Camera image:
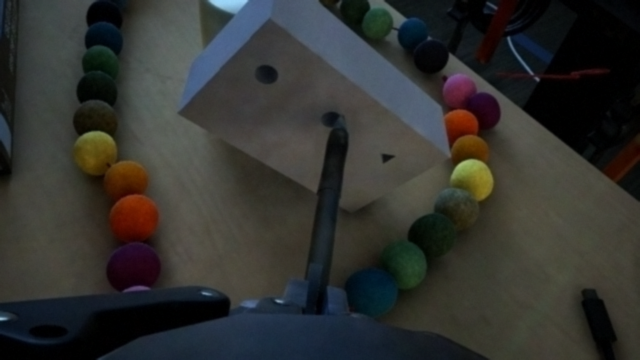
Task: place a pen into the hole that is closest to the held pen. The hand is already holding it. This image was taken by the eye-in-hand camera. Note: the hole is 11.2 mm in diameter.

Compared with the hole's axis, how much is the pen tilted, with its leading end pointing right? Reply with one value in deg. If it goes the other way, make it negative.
6
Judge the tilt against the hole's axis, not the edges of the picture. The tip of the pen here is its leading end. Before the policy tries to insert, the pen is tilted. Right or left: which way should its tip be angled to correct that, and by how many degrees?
Left, 6 degrees
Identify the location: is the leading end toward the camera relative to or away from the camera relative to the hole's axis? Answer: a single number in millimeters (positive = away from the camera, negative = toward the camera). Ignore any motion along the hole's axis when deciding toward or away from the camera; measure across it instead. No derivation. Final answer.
-8.5
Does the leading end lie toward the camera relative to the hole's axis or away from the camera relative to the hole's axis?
Toward
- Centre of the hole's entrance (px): [331, 119]
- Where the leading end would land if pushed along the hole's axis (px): [342, 107]
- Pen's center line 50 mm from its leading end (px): [329, 196]
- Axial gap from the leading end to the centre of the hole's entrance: 5.9 mm
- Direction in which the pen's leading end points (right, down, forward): [0.13, -0.77, 0.63]
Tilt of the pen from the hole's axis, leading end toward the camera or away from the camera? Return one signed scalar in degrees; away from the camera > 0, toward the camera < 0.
1
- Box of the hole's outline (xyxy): [320, 111, 342, 127]
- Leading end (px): [342, 115]
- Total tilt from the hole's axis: 6°
